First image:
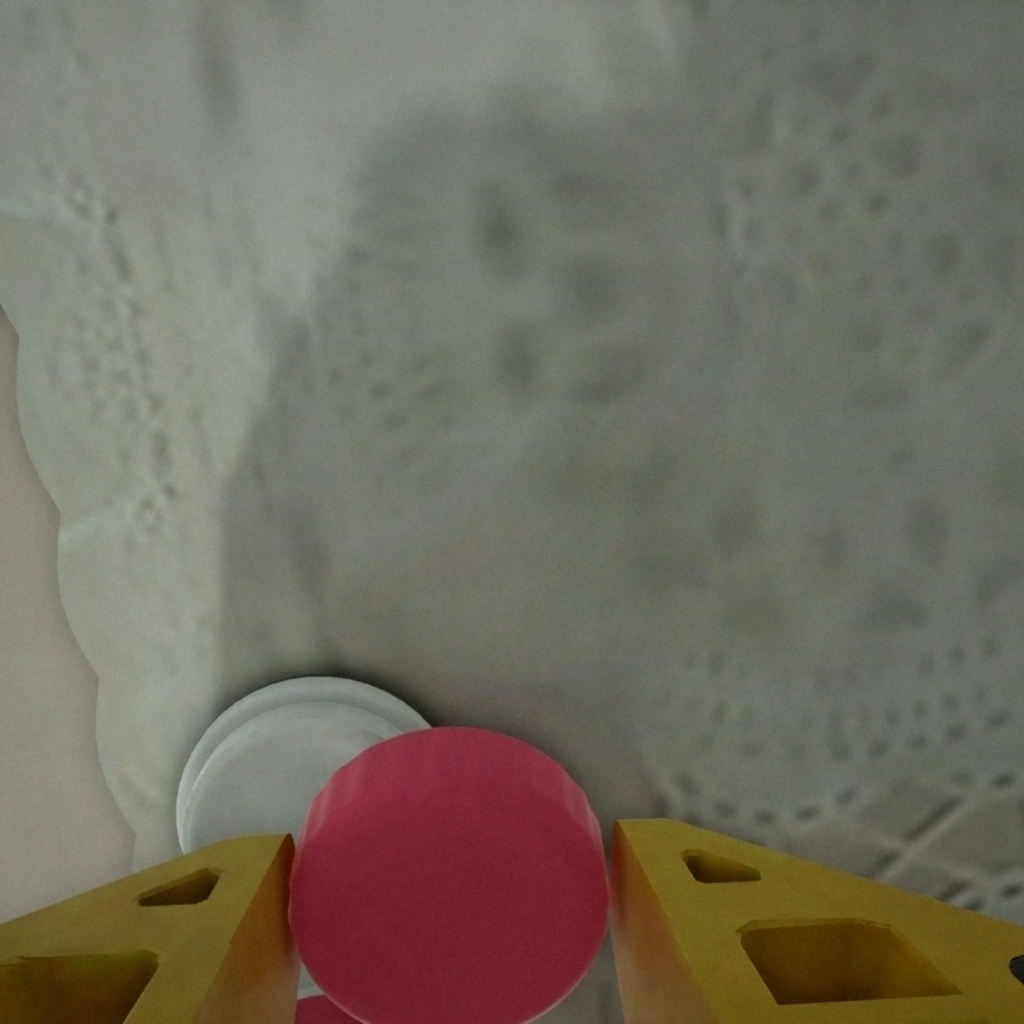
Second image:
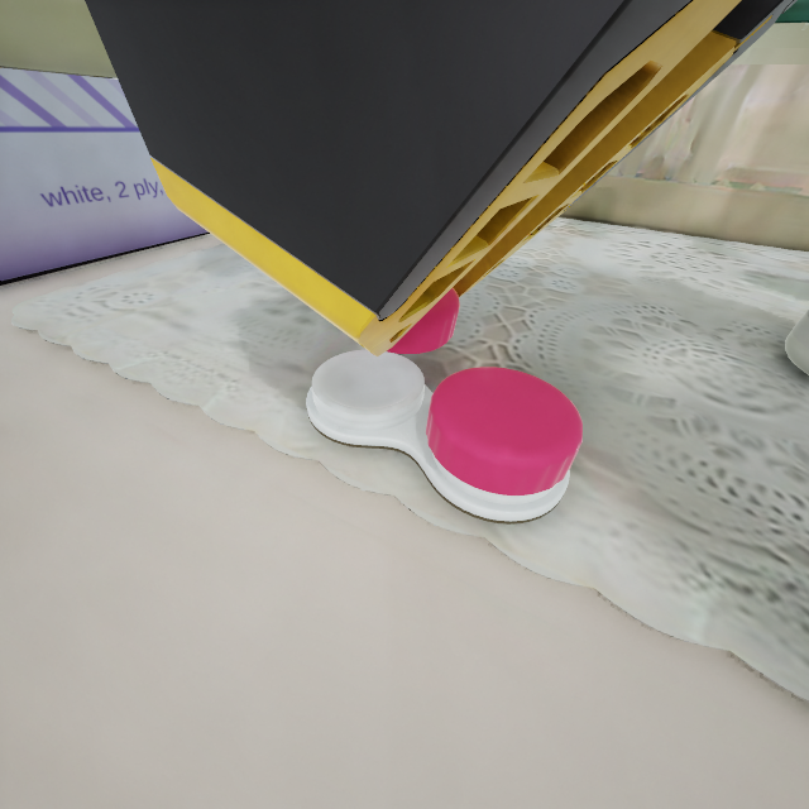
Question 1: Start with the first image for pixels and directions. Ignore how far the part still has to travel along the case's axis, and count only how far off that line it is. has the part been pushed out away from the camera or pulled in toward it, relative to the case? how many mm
pulled in toward the camera, 4 mm
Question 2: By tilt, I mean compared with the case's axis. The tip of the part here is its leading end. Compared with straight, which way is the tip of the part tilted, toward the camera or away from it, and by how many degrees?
Toward the camera, 7.3°
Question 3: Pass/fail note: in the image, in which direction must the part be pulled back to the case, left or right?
Left
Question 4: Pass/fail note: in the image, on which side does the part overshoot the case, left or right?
Right
